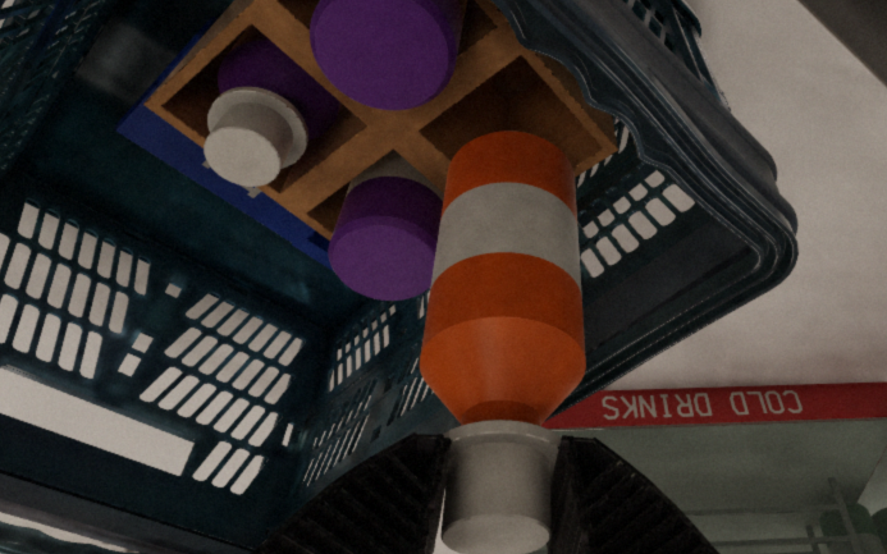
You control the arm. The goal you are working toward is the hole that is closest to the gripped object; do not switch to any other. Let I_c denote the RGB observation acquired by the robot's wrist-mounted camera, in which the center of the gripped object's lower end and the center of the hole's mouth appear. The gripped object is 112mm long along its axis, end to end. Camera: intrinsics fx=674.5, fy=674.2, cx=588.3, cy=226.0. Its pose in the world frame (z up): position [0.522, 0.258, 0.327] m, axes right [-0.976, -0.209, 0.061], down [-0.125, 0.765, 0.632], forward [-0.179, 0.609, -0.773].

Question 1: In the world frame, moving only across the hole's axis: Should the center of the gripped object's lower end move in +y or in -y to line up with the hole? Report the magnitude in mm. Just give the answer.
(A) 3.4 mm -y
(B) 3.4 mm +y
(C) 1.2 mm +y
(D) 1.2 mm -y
B

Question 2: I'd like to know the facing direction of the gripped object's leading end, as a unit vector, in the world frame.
[0.01, -0.09, -1.00]

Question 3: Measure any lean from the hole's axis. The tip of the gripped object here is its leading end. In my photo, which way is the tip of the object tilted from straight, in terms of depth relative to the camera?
Toward the camera

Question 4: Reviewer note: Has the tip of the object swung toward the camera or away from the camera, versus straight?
The tip has swung 5° toward the camera.

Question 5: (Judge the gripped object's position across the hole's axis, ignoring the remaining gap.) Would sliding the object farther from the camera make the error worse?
No

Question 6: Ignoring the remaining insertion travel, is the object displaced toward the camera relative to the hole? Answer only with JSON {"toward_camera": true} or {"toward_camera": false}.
{"toward_camera": true}

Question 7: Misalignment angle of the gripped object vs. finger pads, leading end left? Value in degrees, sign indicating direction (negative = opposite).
0

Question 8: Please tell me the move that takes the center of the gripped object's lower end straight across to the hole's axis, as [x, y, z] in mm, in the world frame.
[0.0, 3.4, 0.0]

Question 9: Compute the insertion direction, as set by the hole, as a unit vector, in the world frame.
[0.00, 0.00, -1.00]
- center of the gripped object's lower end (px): (511, 176)
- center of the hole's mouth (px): (512, 139)
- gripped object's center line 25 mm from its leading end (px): (509, 231)
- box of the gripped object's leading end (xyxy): [451, 127, 571, 219]
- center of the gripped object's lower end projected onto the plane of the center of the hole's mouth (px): (514, 131)
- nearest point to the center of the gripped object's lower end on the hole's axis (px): (510, 185)
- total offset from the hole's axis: 3.4 mm
